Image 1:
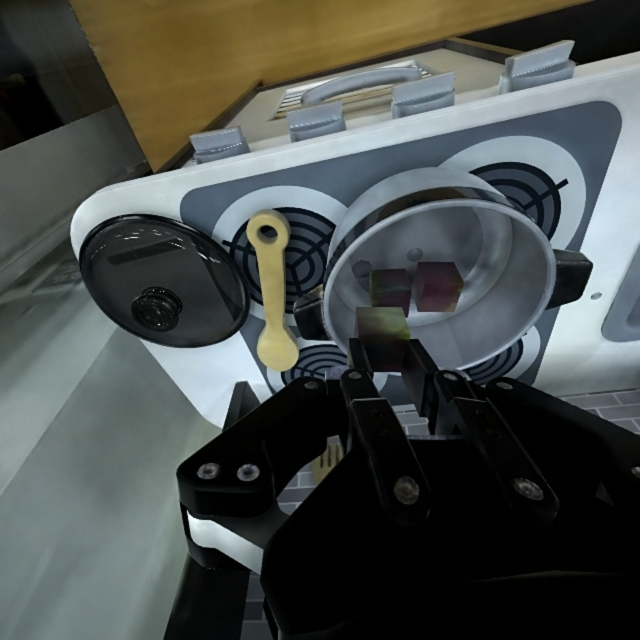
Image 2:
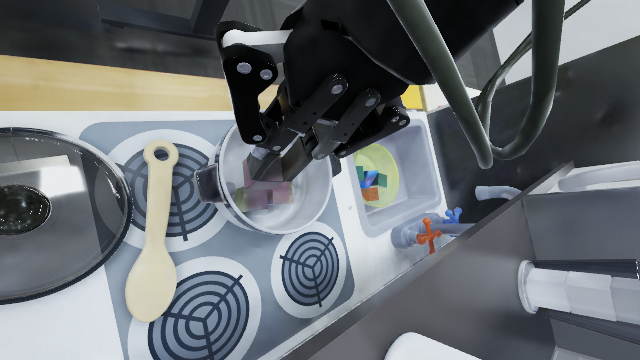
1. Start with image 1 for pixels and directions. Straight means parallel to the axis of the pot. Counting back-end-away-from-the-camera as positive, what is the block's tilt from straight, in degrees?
-8 degrees

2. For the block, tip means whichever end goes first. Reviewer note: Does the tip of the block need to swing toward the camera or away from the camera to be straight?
The tip needs to swing 8° toward the camera.

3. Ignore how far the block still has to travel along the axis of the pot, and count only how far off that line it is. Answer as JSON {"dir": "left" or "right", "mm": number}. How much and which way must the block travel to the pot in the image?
{"dir": "right", "mm": 32.4}

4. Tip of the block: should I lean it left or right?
Right.

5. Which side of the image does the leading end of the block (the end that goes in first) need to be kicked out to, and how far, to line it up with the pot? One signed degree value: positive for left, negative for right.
-2°
